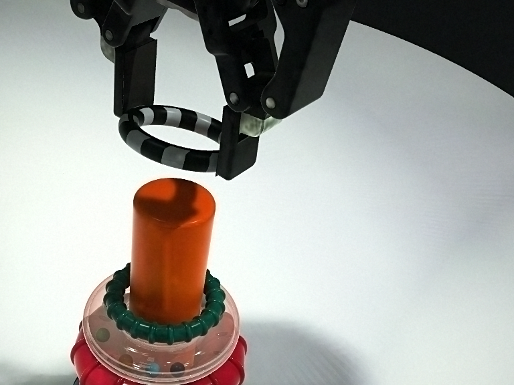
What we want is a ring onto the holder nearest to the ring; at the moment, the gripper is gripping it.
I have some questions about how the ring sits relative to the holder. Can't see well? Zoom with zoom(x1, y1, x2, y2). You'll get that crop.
zoom(90, 110, 250, 270)
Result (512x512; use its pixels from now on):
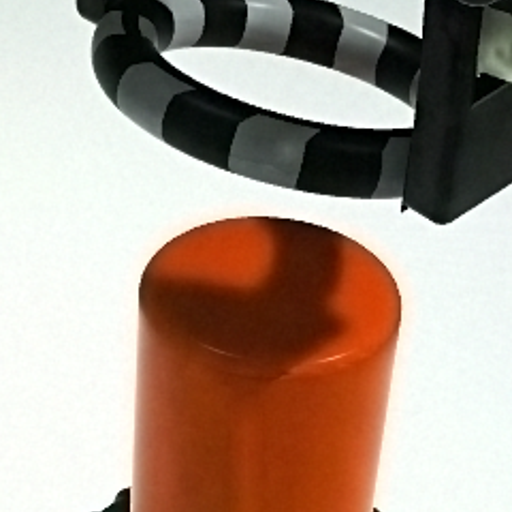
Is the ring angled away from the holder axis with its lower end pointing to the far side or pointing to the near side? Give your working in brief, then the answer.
If it were straight, the ring would be seen about 58° from end-on
It's seen about 68° from end-on
Its back end leans 68 - 58 = 10° to the far side, so its lower end points to the near side
=> near side
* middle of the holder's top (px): x=272, y=282
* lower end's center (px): x=286, y=117
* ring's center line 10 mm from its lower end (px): x=302, y=56
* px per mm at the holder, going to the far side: 3.8
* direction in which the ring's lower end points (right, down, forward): [-0.27, 0.88, 0.40]
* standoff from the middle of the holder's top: 29.4 mm
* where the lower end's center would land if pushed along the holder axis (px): x=271, y=279
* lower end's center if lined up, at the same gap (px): x=287, y=120
